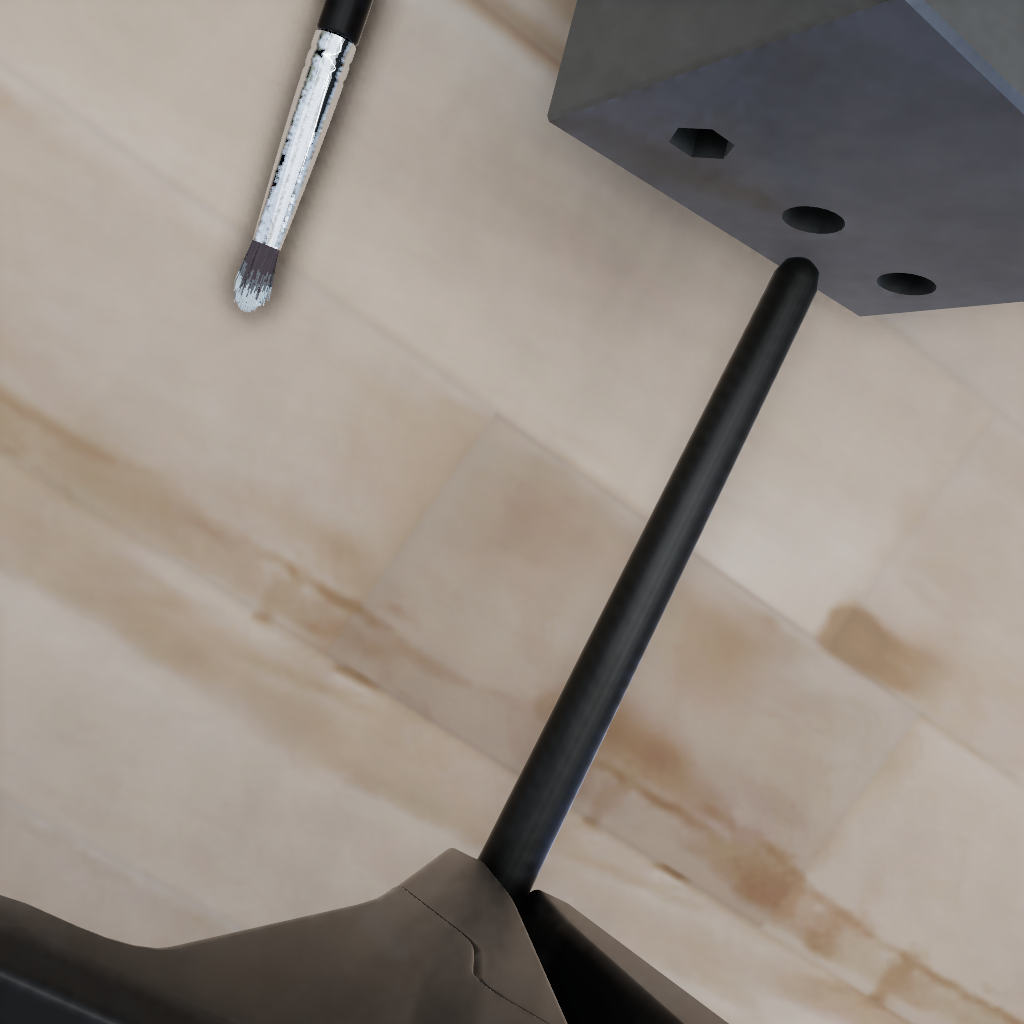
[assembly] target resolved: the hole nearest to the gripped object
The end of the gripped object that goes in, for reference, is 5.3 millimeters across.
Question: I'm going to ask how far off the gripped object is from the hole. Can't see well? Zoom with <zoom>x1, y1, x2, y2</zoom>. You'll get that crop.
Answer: <zoom>500, 150, 1000, 650</zoom>
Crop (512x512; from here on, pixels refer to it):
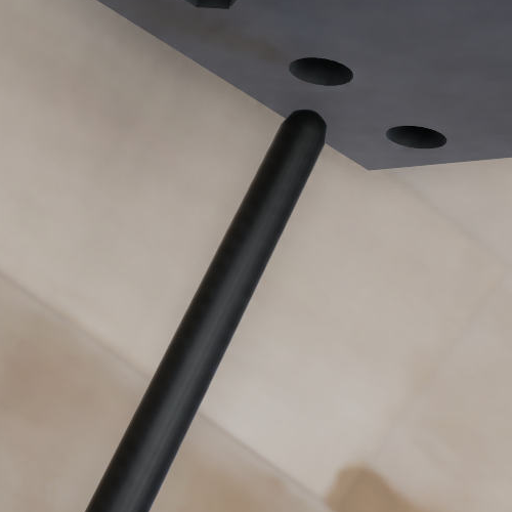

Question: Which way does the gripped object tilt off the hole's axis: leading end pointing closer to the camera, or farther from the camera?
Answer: Farther

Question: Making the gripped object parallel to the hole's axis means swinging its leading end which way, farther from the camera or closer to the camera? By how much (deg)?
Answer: 3° closer

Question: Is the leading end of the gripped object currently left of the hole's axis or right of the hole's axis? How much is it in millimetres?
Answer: 0.1 mm right

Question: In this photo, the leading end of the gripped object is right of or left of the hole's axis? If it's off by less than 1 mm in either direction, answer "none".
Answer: none

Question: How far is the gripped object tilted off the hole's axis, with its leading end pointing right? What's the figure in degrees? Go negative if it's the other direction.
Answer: 12

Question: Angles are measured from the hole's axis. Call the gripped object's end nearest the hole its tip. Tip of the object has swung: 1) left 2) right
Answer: 2

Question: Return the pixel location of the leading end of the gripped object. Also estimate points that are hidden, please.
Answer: (312, 114)

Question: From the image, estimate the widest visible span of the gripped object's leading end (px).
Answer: 43

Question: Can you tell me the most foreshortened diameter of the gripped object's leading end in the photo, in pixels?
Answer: 18

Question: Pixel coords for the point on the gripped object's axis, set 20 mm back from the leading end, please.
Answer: (228, 285)

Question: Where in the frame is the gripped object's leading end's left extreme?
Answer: (292, 106)

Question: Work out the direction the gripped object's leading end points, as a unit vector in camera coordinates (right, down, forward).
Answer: [0.45, -0.89, 0.10]

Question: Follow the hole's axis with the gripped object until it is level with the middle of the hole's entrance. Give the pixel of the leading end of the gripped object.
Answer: (322, 71)
